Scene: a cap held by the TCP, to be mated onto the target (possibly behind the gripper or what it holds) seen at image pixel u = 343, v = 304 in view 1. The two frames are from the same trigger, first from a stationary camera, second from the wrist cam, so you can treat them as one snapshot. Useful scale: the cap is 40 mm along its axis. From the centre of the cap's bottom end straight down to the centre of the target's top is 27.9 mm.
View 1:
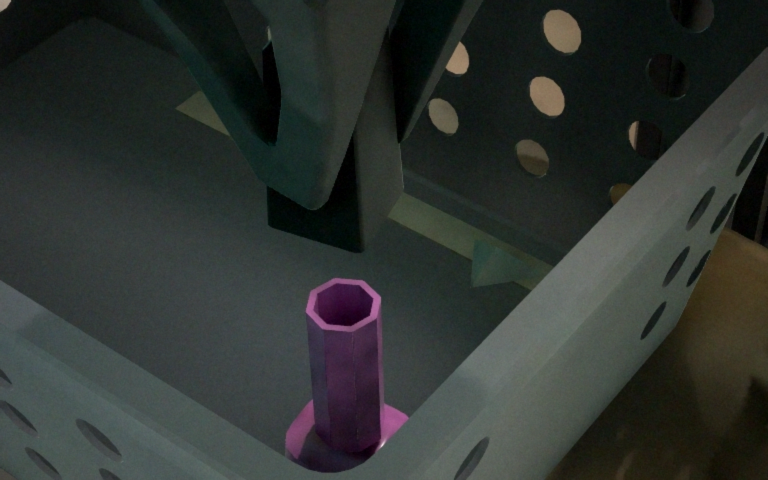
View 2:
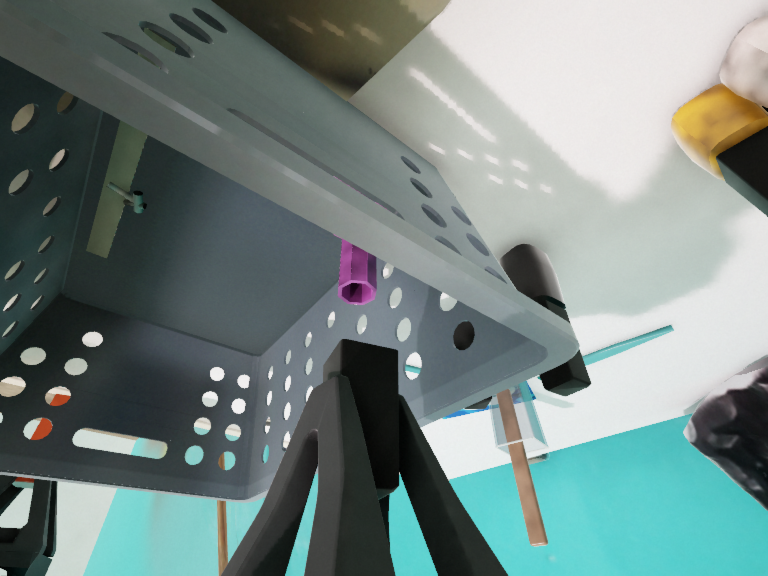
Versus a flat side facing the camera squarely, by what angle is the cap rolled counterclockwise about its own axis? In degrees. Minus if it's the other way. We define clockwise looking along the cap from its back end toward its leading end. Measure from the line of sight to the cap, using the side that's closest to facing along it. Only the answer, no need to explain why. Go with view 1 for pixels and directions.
-28
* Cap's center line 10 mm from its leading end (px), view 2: (359, 387)
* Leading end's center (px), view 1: (336, 205)
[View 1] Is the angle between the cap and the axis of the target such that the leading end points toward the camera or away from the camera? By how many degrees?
Away, 1 deg
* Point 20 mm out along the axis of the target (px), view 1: (339, 230)
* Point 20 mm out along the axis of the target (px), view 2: (355, 338)
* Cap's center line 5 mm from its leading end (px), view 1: (335, 185)
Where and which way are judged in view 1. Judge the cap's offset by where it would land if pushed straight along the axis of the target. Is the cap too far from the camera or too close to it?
Too close to the camera, by 1.6 mm.
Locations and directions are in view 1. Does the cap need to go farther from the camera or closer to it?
Farther from the camera, by 1.6 mm.
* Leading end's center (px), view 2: (359, 359)
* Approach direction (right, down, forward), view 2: [-0.02, -0.76, 0.65]
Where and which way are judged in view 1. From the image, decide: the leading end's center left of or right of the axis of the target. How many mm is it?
Left, 0.3 mm
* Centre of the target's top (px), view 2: (356, 293)
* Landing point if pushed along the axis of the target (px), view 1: (342, 310)
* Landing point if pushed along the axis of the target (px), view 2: (361, 293)
